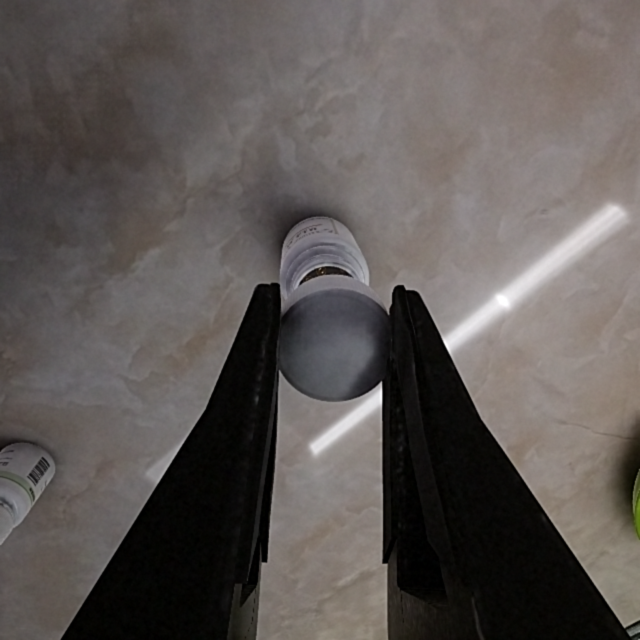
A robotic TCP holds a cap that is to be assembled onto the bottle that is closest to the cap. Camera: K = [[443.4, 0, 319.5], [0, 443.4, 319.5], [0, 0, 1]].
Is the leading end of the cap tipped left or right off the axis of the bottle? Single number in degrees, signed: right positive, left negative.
1
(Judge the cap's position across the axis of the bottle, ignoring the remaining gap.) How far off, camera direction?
6.0 mm too close to the camera.
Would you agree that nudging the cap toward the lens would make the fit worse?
Yes
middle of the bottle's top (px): [327, 297]
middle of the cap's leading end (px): [332, 329]
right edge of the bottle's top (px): [363, 290]
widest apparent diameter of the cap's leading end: 112 px
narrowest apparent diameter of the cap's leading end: 104 px
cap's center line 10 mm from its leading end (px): [334, 344]
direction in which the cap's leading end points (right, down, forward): [-0.02, -0.33, 0.94]
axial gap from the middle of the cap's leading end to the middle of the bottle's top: 38.7 mm
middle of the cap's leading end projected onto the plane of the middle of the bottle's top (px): [323, 280]
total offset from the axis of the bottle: 6.0 mm
